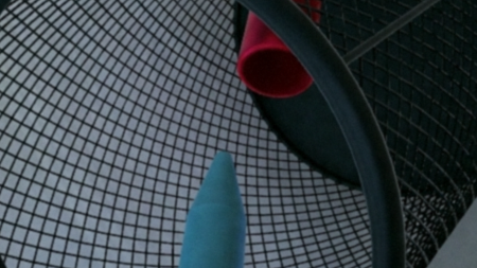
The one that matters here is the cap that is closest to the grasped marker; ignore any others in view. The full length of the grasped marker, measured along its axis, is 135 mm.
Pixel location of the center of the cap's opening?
(275, 72)
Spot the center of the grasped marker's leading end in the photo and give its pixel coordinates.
(223, 154)
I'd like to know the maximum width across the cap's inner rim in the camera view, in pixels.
66 px
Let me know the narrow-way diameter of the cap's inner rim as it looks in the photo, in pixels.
45 px
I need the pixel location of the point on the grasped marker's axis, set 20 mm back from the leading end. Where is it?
(214, 243)
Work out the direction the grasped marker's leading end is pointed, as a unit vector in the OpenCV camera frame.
[0.13, -0.79, 0.60]
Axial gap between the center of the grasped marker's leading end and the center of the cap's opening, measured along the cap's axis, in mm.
26 mm
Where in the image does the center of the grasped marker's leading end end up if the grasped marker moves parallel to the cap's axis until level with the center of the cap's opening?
(242, 58)
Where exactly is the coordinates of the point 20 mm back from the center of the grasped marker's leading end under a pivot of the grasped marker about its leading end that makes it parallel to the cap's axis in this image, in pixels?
(207, 241)
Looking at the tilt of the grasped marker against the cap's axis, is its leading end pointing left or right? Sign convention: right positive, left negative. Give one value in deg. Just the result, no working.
-4
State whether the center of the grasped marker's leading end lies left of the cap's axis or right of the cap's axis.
Left
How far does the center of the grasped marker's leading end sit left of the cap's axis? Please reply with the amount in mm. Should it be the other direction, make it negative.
7
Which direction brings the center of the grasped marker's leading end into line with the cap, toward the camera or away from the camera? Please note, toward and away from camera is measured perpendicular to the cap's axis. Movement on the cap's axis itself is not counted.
Away
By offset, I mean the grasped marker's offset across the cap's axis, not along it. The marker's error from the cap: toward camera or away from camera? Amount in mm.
Toward camera, 3 mm.
